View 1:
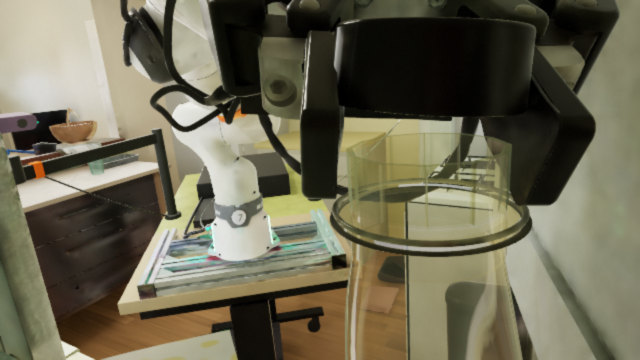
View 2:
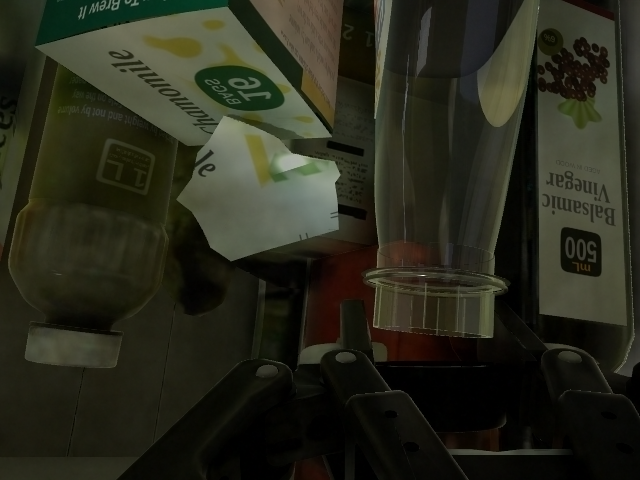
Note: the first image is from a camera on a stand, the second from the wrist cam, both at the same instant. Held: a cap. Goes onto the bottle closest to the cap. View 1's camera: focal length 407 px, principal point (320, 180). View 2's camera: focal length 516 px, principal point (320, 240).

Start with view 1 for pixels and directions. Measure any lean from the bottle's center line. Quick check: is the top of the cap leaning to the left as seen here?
No.
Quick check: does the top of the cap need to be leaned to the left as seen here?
Yes.
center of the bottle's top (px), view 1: (424, 146)
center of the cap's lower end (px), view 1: (422, 104)
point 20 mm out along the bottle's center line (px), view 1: (423, 50)
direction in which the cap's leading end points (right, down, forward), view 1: [-0.02, 0.96, 0.29]
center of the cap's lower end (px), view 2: (430, 363)
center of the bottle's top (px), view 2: (430, 332)
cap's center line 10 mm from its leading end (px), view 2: (431, 399)
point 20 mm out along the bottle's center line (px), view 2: (426, 402)
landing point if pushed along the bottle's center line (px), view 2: (432, 331)
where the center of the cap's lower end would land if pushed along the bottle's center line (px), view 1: (423, 144)
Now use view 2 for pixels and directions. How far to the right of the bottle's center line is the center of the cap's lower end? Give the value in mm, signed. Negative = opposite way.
0.5
